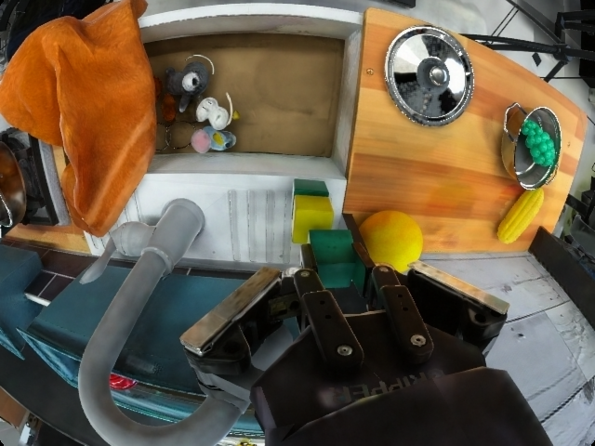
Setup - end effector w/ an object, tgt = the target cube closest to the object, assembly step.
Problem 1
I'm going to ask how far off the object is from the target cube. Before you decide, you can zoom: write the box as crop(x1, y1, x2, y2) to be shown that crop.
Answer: crop(280, 190, 400, 310)
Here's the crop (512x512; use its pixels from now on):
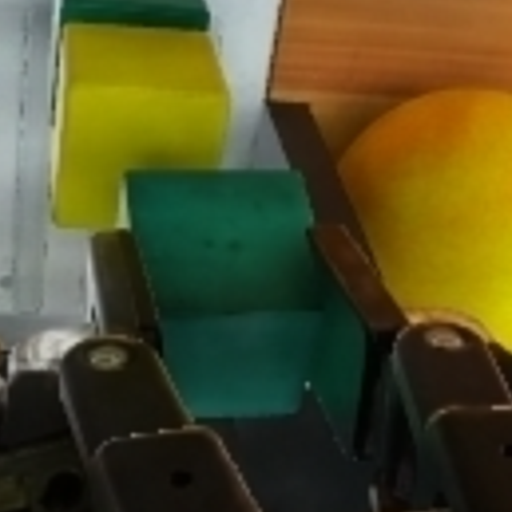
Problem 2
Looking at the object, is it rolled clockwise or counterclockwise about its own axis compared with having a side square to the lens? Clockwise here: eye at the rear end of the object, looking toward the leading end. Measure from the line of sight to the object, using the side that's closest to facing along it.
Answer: clockwise
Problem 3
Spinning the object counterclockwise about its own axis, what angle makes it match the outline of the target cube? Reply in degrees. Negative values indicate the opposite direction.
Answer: -2
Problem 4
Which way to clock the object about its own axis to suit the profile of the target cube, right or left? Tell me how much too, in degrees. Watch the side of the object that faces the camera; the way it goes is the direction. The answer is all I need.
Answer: 2° right
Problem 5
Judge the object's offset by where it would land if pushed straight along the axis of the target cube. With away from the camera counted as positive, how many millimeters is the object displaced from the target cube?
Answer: 6.9 mm
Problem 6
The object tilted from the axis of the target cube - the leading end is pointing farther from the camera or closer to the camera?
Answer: closer
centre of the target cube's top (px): (140,167)
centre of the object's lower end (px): (201,228)
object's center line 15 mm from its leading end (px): (213,297)
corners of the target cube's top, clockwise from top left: (65,88), (233,99), (208,238), (52,231)
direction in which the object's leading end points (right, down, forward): [-0.05, -0.69, 0.72]
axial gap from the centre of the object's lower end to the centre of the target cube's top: 12.1 mm
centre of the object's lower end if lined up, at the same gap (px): (146,204)
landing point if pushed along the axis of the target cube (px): (192,190)
